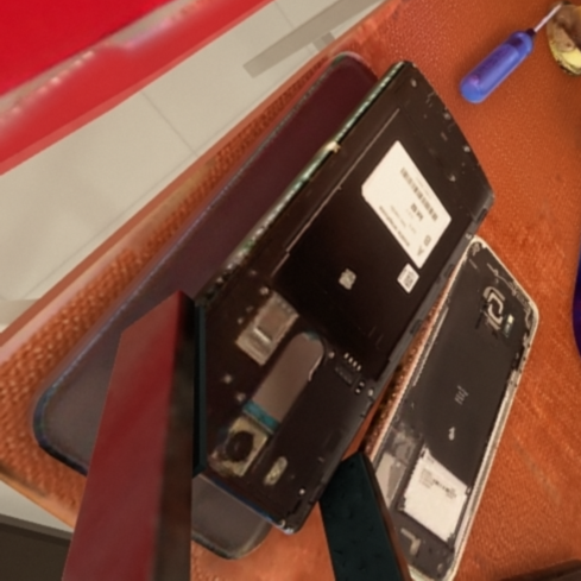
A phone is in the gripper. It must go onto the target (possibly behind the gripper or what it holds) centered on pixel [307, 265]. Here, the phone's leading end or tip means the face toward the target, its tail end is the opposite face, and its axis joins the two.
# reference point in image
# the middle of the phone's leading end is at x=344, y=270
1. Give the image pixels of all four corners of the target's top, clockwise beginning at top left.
x=350, y=39, x=459, y=181, x=248, y=576, x=7, y=432
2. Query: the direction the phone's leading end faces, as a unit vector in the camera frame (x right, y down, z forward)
[-0.67, 0.00, 0.75]
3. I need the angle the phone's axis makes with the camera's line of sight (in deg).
39 deg
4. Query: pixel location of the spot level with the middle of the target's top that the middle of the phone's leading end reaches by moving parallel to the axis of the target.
x=323, y=271
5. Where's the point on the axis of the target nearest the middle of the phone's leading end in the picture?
x=328, y=263
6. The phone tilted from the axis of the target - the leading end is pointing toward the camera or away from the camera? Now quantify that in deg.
0 deg
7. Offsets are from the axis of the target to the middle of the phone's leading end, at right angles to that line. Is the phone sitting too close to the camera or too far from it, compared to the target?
Too far
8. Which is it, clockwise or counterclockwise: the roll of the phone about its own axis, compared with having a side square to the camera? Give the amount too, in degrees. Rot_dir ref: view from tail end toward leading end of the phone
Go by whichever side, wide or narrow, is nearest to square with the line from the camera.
clockwise, 33 deg
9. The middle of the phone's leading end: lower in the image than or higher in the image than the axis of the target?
lower
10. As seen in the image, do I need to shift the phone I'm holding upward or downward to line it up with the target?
upward
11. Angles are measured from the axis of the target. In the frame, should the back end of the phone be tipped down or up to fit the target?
up
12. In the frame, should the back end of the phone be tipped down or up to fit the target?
up
